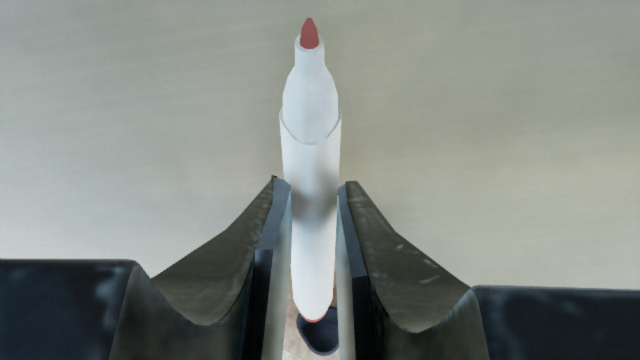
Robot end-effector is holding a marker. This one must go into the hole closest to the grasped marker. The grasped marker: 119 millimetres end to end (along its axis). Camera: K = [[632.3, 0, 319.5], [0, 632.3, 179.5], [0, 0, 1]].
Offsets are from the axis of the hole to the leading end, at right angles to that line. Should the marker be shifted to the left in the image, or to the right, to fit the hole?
It should be shifted to the right.
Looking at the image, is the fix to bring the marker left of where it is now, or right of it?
The fix is to bring it right.
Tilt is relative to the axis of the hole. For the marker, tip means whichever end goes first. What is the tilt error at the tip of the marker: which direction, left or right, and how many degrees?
Right, 3°
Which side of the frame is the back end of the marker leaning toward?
Left
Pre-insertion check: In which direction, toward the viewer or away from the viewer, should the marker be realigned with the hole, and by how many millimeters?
Toward the viewer, 4.7 mm
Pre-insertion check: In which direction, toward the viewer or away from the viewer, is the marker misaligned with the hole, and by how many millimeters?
Away from the viewer, 4.7 mm
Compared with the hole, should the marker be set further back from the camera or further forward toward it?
Further forward
